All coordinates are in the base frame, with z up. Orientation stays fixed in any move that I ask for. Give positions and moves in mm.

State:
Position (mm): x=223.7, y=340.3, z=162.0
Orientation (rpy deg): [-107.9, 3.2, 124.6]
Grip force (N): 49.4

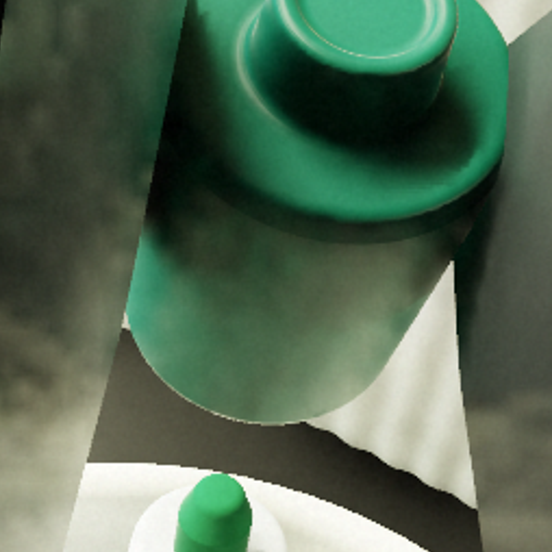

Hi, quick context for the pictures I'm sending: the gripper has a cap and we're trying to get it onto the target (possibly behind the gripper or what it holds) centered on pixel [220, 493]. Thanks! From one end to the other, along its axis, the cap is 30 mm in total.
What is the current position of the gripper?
x=223.7, y=340.3, z=162.0

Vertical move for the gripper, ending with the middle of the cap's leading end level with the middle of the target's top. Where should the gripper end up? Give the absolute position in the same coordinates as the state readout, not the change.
x=223.7, y=340.3, z=142.5

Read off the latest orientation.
[-107.9, 3.2, 124.6]
